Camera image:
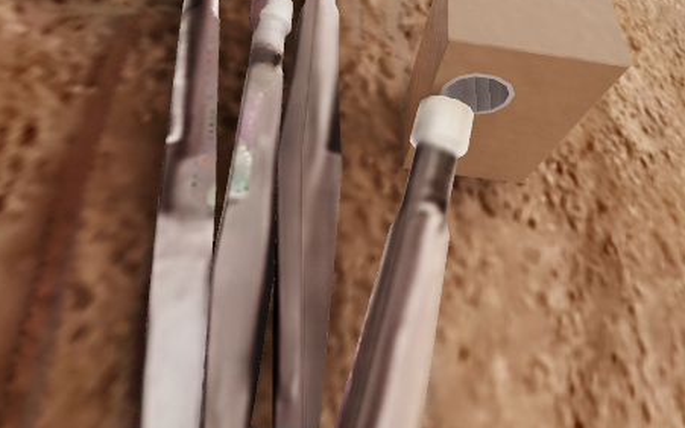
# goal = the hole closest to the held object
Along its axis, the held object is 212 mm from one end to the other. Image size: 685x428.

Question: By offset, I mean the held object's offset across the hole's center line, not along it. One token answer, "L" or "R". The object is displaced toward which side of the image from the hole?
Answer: L

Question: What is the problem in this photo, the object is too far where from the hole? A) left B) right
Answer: A

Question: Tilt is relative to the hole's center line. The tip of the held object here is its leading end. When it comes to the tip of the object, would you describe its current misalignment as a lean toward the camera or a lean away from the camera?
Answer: Toward

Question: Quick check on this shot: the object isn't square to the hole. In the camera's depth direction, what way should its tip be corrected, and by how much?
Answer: Away from the camera, 3°

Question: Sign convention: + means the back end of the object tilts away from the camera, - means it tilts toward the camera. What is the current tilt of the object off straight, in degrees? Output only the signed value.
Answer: +3

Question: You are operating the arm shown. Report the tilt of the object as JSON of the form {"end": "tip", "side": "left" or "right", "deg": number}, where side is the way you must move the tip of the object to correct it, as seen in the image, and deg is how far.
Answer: {"end": "tip", "side": "left", "deg": 11}

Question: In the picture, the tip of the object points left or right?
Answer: right

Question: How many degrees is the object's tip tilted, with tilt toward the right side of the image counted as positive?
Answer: 11°

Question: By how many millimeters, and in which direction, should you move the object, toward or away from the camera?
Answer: 4 mm toward the camera

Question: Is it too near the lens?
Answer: No
